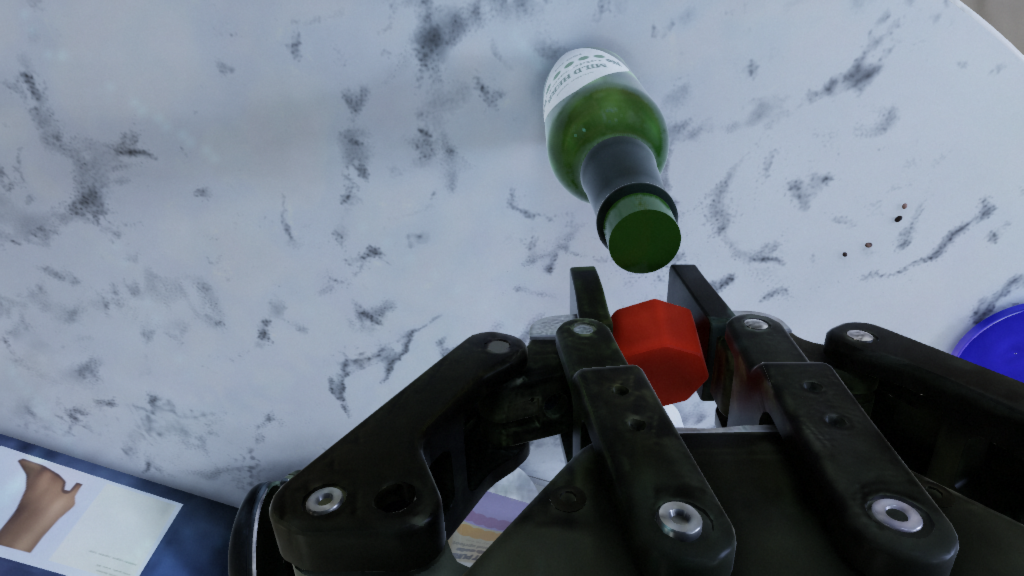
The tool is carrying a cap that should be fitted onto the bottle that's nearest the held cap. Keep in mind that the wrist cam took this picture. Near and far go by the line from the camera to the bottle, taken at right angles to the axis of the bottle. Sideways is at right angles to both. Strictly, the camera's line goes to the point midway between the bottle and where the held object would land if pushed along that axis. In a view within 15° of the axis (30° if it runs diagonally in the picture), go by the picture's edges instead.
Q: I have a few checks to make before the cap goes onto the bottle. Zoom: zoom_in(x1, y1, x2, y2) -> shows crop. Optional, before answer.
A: zoom_in(540, 130, 820, 410)
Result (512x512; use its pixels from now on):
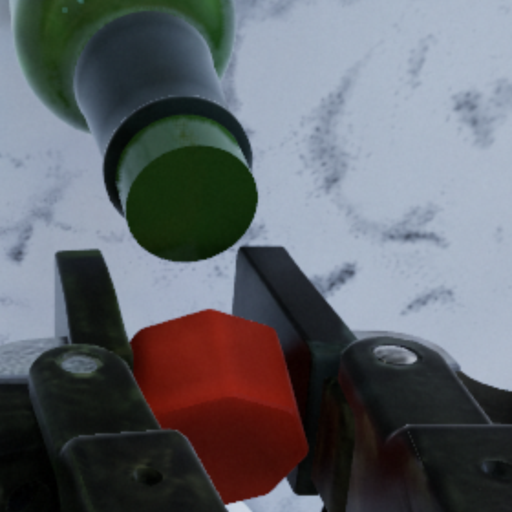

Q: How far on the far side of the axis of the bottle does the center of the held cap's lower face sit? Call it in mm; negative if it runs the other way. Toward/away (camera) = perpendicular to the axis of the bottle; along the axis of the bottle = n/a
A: 10

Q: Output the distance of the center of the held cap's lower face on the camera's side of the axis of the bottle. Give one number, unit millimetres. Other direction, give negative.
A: -10

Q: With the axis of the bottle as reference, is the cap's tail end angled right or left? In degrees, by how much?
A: left, 3 deg

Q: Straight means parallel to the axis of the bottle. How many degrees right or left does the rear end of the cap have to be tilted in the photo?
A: 3° right.

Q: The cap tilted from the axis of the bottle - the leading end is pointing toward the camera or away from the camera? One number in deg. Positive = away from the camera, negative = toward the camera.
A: -10

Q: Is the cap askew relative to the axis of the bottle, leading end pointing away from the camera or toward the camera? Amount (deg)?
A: toward, 10 deg
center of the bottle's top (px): (191, 205)
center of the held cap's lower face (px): (196, 373)
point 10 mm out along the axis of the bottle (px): (203, 237)

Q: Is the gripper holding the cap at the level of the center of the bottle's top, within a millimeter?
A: no
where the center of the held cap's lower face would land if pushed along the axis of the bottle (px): (165, 272)
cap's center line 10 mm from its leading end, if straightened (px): (210, 419)
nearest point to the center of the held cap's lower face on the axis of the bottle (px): (228, 300)
